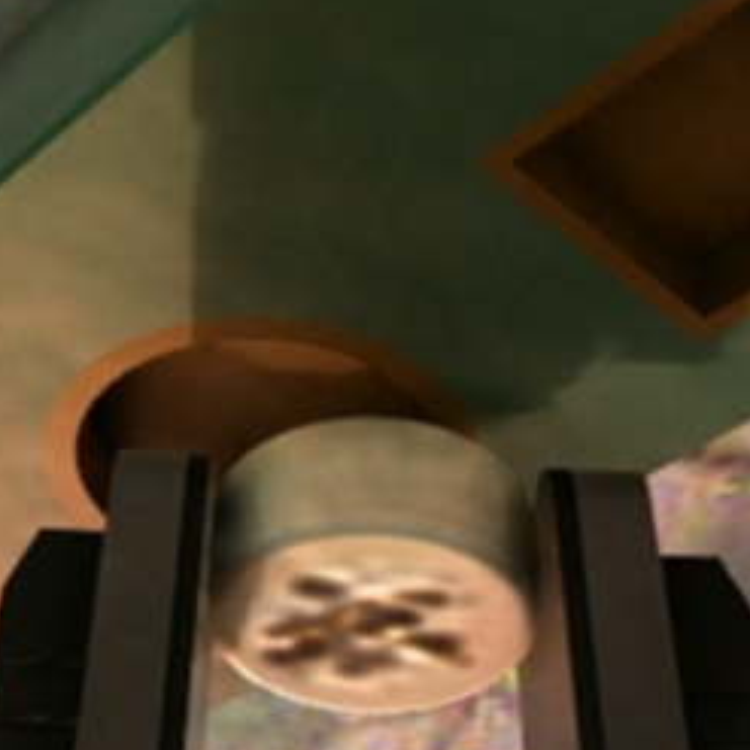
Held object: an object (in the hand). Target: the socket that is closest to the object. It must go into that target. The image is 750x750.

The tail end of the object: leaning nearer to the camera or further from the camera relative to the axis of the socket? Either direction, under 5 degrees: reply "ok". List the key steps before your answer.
If it were straight, the object would be seen about 53° from end-on
It's seen about 52° from end-on
Its tail end leans 53 - 52 = 1° nearer to the camera, so its leading end points further from the camera
Final answer: ok

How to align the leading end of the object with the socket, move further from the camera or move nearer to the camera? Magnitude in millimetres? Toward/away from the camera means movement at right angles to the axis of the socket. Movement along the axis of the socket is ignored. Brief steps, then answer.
Leading end at (370, 514), socket at (259, 466)
Gap along the axis ≈ 4.8 mm
Pushed straight in, it lands at (370, 464)
Its miss has a component of 5.8 px nearer to the camera
Scale that way ≈ 8.21 px/mm
Offset = 5.8 / 8.21 = 0.7 mm
Final answer: Further, 0.7 mm

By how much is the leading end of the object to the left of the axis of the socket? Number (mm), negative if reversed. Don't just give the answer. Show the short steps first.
Leading end at (370, 514), socket at (259, 466)
Gap along the axis ≈ 4.8 mm
Pushed straight in, it lands at (370, 464)
Its miss has a component of 110.4 px to the right
Scale that way ≈ 12.97 px/mm
Offset = 110.4 / 12.97 = 8.5 mm
Final answer: -8.5
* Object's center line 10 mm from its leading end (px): (370, 627)
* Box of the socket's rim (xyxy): [74, 339, 446, 575]
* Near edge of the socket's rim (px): (258, 339)
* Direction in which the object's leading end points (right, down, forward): [0.06, -0.68, 0.73]
